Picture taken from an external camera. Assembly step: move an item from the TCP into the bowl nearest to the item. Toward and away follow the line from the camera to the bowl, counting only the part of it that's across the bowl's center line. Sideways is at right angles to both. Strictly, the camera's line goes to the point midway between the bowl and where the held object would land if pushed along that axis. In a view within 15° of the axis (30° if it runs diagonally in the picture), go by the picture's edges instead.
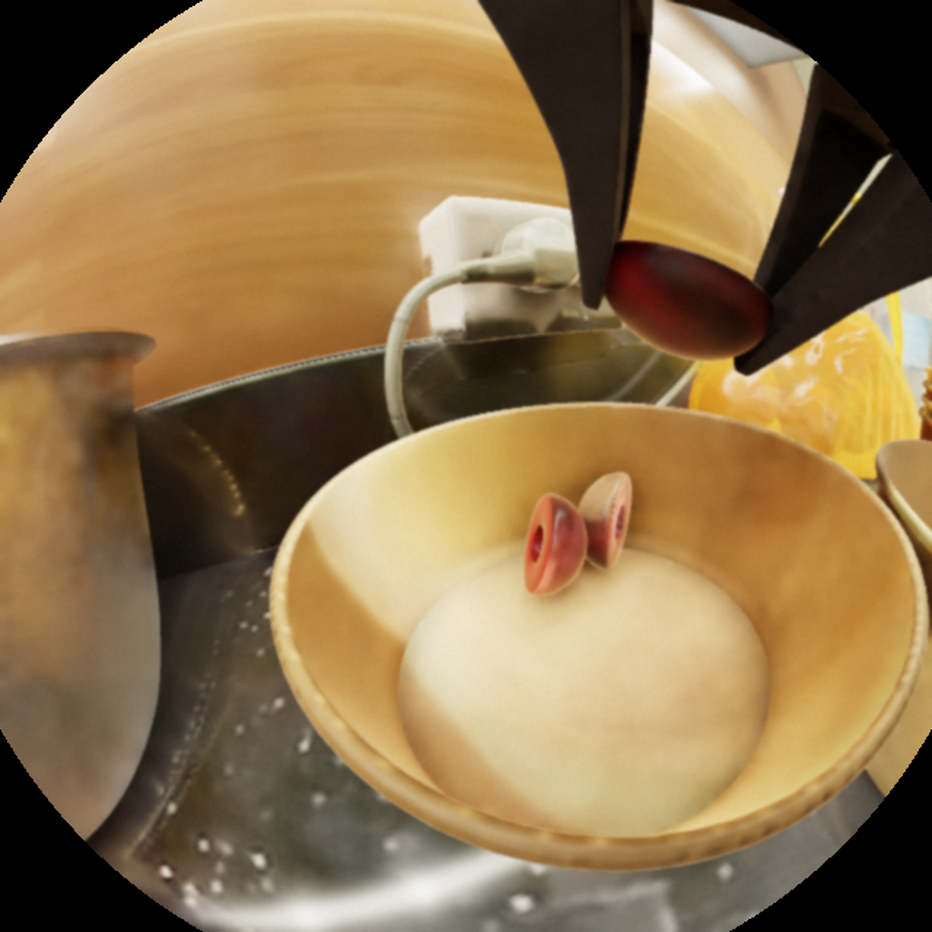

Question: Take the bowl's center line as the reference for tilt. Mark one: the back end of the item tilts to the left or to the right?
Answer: right

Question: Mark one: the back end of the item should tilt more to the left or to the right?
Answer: left

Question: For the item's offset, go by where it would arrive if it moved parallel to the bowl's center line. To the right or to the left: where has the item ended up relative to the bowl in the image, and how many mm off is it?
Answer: To the right, 10.5 mm

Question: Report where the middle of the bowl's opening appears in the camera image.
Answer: [612, 477]

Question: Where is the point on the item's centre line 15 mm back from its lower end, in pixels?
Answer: [687, 282]

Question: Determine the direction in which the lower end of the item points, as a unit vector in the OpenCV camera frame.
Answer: [-0.23, 0.88, 0.42]

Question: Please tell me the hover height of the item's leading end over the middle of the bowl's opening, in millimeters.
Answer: 26.7 mm

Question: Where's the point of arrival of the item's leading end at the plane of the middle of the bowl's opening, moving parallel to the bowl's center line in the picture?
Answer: [659, 478]

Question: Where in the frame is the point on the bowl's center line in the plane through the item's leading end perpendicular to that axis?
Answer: [614, 352]

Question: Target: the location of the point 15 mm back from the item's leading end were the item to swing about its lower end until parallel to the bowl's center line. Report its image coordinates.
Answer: [663, 276]
